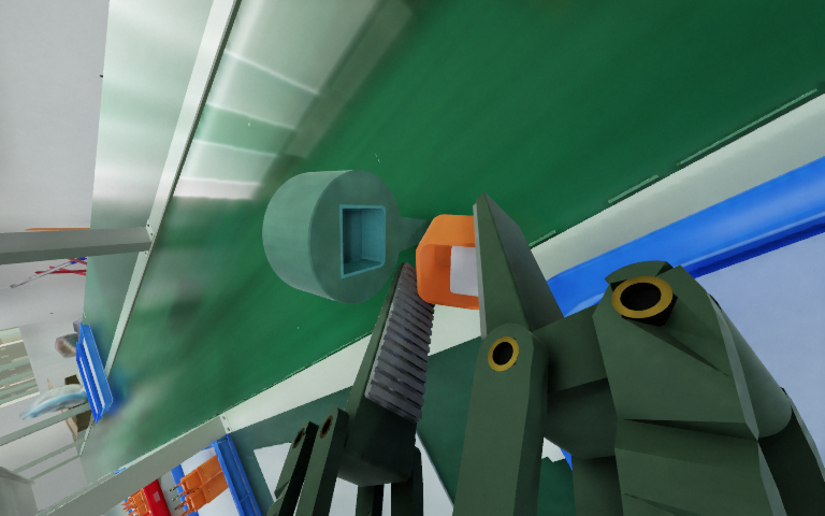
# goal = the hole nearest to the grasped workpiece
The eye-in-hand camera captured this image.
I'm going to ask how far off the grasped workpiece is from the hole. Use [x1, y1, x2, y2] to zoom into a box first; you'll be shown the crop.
[340, 170, 540, 370]
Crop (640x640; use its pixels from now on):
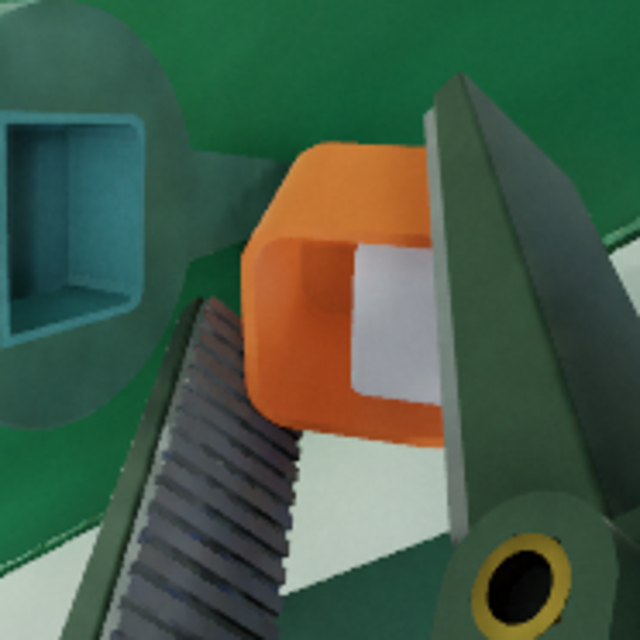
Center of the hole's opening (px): (79, 222)
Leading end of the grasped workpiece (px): (270, 273)
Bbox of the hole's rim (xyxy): [5, 122, 140, 336]
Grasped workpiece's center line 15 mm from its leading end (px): (368, 282)
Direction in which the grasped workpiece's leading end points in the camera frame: [-0.96, -0.10, 0.27]
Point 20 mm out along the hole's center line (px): (173, 234)
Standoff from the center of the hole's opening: 37 mm
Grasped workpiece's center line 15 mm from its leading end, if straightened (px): (361, 286)
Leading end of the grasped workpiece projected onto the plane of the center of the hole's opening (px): (88, 245)
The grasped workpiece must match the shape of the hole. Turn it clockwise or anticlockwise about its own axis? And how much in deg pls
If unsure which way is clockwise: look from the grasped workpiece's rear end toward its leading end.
Clockwise, 19 deg
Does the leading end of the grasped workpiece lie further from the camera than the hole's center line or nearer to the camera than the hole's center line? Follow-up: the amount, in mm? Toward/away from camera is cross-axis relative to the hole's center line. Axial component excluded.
Further, 3 mm
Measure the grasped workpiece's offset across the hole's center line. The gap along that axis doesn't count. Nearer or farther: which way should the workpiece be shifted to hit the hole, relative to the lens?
Nearer
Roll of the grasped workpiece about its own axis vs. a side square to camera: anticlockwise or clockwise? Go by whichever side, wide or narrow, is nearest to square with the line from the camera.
Anticlockwise
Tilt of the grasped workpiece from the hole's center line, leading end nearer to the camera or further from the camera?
Nearer
